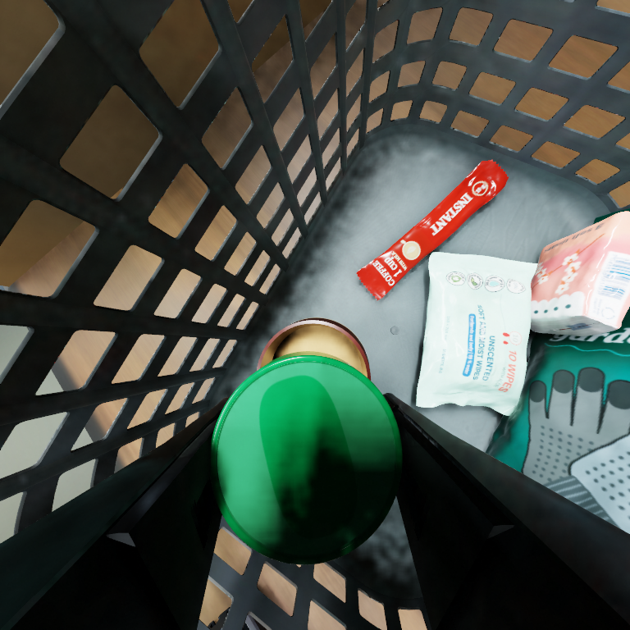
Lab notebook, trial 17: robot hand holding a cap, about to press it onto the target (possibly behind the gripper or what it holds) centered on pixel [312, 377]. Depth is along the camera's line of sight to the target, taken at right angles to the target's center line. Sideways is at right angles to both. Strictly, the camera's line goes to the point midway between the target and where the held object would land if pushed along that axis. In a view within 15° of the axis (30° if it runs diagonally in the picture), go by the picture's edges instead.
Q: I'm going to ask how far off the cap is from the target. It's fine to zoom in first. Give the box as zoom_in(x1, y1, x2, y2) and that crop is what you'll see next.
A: zoom_in(120, 180, 510, 570)
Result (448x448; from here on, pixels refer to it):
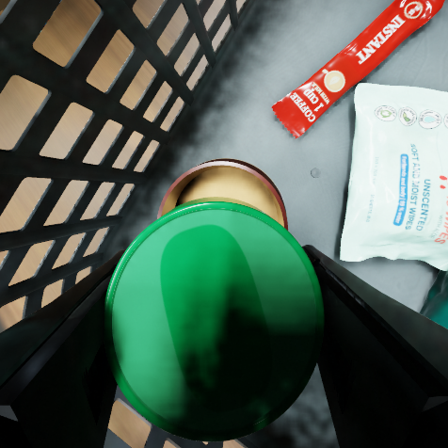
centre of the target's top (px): (220, 227)
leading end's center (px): (215, 284)
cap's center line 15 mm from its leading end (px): (215, 305)
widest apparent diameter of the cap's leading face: 186 px
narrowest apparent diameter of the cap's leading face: 173 px
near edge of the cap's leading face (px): (245, 201)
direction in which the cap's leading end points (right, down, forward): [-0.03, 0.13, 0.99]
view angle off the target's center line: 13 degrees
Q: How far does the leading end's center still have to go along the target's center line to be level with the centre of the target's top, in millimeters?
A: Can't tell exactly from nearly end-on: probably 5 to 17 mm. A side view would settle it.
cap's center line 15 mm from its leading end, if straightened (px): (209, 305)
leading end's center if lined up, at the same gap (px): (217, 232)
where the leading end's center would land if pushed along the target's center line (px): (218, 273)
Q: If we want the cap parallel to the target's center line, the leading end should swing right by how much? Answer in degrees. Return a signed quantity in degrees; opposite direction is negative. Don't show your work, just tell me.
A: 6
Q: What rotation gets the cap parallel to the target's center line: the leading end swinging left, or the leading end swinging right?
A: right
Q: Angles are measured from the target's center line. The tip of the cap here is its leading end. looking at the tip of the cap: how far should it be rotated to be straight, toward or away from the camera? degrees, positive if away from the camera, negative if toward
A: -3°
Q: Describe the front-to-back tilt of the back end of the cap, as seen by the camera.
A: Leaning toward the camera
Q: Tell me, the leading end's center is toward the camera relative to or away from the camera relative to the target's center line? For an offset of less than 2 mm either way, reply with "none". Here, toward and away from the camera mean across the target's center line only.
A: away
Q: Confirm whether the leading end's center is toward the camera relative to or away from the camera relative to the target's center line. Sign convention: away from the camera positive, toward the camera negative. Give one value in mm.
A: 18
